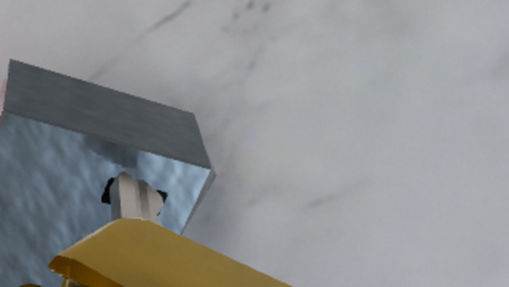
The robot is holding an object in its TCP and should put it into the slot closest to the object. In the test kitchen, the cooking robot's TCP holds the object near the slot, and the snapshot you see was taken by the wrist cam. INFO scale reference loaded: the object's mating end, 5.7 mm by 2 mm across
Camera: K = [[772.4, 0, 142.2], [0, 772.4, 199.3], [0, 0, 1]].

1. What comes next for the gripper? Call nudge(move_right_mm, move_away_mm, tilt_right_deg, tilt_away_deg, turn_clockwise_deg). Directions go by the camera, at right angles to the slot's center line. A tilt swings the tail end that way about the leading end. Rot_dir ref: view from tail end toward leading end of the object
nudge(0.0, 3.6, 1, 0, -7)
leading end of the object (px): [131, 179]
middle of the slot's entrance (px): [134, 197]
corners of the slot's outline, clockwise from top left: [109, 176], [168, 192], [157, 217], [99, 202]
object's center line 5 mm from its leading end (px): [135, 204]
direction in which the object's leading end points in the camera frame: [-0.08, -0.55, 0.83]
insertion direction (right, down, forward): [-0.09, -0.54, 0.84]
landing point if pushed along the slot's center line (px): [130, 170]
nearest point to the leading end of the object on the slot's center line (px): [135, 206]
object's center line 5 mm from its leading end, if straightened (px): [135, 204]
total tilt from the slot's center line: 0.6 degrees
